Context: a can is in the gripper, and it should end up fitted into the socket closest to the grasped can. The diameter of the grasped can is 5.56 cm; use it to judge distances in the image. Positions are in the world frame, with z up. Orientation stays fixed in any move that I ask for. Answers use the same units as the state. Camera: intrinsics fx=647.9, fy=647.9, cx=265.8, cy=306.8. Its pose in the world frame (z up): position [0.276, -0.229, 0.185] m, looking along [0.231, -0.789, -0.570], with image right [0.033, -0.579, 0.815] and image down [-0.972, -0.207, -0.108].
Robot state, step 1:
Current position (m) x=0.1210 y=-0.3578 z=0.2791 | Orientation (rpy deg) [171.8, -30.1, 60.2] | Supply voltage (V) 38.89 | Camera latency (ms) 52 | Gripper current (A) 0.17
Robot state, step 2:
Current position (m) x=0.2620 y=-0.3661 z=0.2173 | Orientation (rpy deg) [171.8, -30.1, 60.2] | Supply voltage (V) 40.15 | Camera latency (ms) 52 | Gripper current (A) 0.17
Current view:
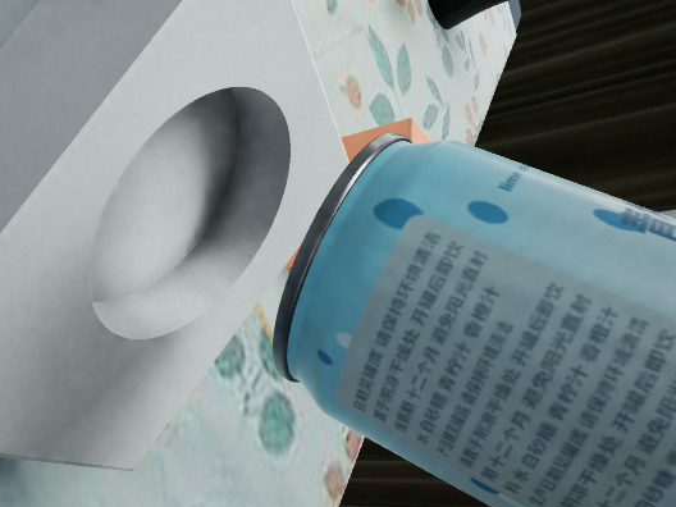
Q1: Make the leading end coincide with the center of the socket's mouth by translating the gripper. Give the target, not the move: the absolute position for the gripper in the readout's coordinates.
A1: x=0.2740 y=-0.3604 z=0.1849
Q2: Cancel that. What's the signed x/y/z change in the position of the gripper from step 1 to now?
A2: x=0.1410 y=-0.0083 z=-0.0618
